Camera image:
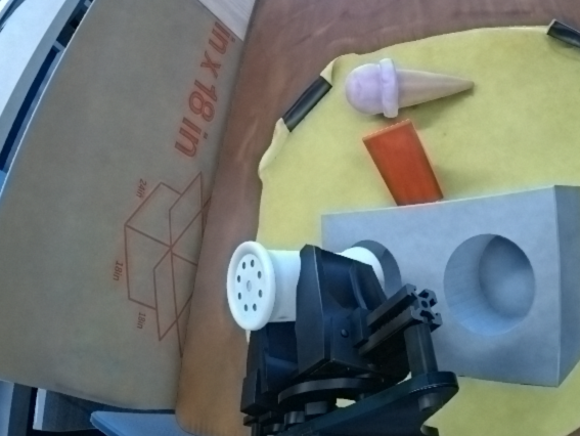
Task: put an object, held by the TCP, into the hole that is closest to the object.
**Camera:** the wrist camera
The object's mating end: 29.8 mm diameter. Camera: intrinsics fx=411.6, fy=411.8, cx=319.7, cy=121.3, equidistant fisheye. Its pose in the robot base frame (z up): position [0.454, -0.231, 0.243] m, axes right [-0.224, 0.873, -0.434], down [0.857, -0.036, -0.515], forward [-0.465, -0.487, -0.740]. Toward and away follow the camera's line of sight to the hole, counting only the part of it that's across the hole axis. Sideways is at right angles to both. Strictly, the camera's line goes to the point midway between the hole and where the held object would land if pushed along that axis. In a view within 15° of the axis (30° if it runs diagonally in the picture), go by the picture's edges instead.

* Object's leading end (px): (357, 283)
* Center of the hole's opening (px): (368, 281)
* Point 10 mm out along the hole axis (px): (350, 284)
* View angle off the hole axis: 44.0 deg
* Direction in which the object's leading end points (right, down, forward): [0.79, 0.21, 0.57]
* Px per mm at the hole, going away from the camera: 1.8
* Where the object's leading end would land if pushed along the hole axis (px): (361, 282)
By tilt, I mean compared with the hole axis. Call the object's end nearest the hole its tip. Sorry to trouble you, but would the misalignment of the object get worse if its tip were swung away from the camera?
No
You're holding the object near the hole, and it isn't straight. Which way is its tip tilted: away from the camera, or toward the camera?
toward
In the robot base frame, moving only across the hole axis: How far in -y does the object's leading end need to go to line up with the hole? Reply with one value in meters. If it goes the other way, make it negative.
-0.0033
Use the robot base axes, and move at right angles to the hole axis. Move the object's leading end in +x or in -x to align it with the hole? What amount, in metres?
-x, 0.0008 m
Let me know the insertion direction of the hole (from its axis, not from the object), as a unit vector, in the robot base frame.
[-0.34, 0.36, -0.87]
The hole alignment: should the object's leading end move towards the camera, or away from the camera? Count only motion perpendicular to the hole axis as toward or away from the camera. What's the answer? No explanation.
Towards
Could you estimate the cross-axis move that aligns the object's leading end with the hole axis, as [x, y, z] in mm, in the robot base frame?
[-0.8, 3.3, 1.6]
